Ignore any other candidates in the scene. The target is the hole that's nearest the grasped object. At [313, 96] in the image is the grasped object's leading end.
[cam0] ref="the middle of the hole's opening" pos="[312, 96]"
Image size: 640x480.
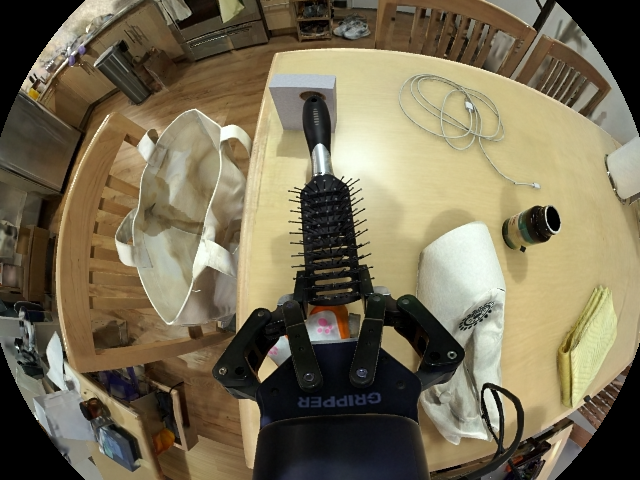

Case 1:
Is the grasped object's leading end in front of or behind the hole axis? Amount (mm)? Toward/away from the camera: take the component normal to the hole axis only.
5.1 mm in front
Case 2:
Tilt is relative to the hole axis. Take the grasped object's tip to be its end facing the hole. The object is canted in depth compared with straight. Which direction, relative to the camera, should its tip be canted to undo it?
Toward the camera
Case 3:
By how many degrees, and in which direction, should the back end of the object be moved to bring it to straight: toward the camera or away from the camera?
5°, away from the camera
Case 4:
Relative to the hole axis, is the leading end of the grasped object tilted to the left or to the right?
Left
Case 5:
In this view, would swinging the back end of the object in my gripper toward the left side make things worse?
No
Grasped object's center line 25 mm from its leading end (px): [315, 111]
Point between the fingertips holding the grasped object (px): [333, 275]
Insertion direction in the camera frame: [0.17, -0.97, 0.17]
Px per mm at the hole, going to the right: 0.8
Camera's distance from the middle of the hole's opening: 29.0 cm
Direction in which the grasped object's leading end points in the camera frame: [-0.11, -0.98, 0.19]
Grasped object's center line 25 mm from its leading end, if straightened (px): [309, 111]
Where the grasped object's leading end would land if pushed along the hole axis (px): [314, 94]
